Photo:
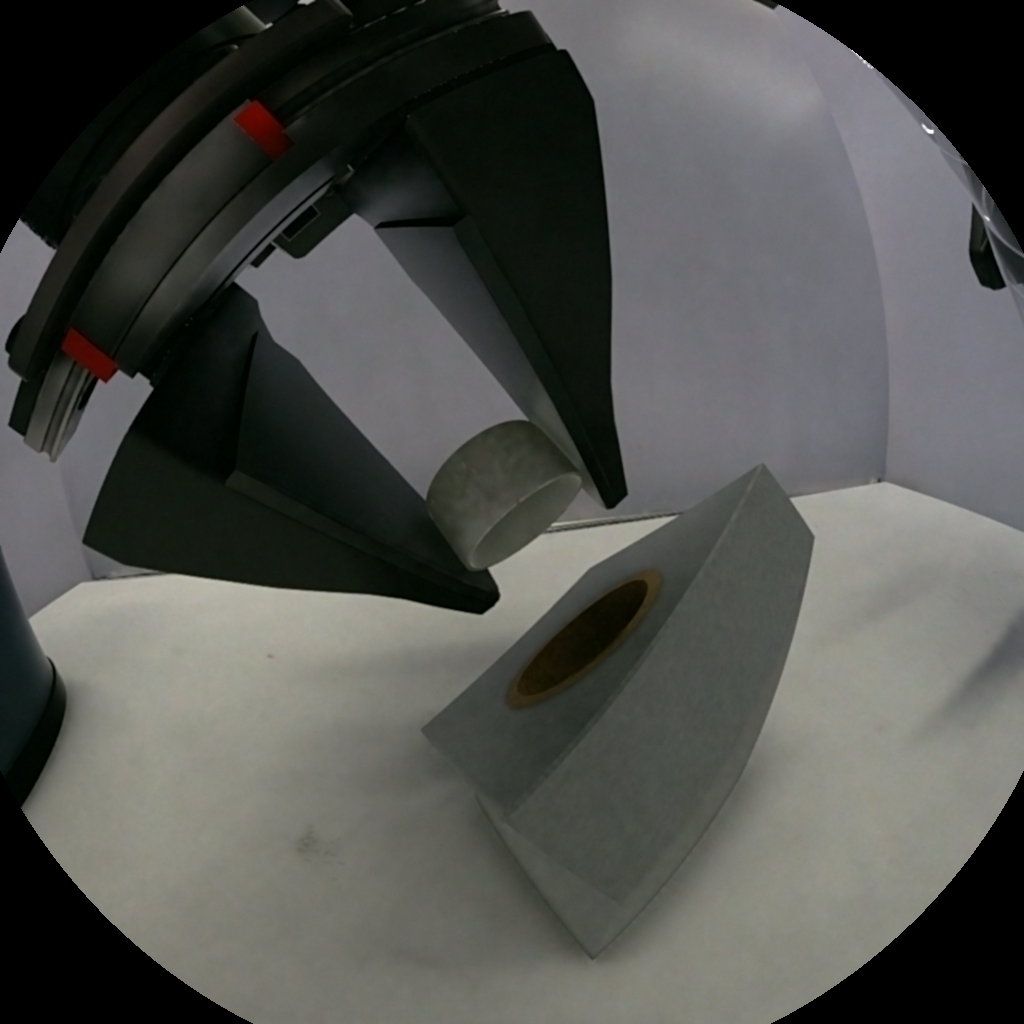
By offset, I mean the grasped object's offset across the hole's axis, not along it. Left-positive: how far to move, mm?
6.7 mm
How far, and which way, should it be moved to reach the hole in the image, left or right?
6.7 mm left
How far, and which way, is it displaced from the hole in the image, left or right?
6.7 mm right
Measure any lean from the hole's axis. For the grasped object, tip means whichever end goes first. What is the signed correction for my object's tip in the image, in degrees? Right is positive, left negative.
2.3°
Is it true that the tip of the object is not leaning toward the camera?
No
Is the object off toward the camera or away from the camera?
away from the camera
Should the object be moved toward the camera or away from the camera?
toward the camera
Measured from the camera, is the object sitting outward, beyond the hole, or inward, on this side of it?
Outward
